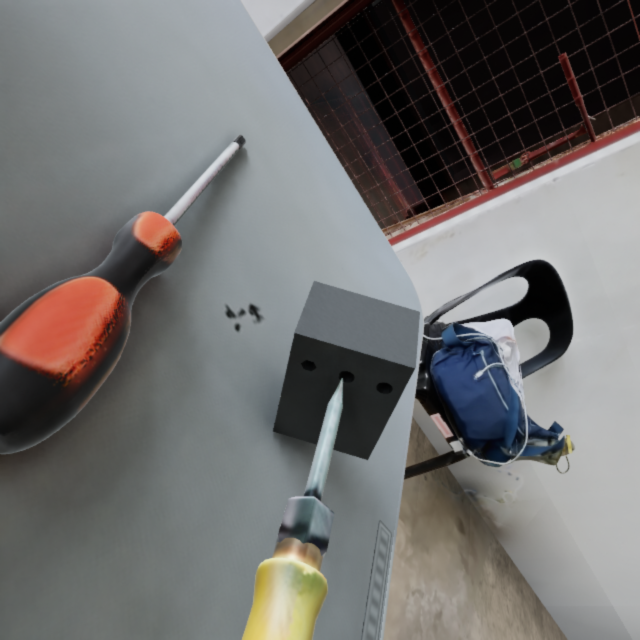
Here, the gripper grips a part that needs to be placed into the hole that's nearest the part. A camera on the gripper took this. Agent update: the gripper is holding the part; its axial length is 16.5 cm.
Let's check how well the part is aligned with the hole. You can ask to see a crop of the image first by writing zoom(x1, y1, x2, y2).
zoom(300, 330, 400, 430)
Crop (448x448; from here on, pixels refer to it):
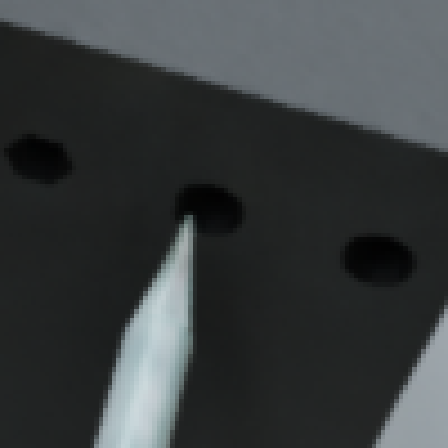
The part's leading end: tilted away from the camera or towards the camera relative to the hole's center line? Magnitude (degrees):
4.8° away
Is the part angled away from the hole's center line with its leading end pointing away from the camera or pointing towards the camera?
Away
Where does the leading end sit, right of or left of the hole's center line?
Left
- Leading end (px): (184, 235)
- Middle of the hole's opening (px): (208, 210)
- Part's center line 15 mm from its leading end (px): (154, 357)
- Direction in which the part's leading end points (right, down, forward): [0.21, -0.58, 0.79]
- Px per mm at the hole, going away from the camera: 7.3
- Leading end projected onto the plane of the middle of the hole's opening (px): (190, 207)
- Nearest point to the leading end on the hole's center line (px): (201, 238)
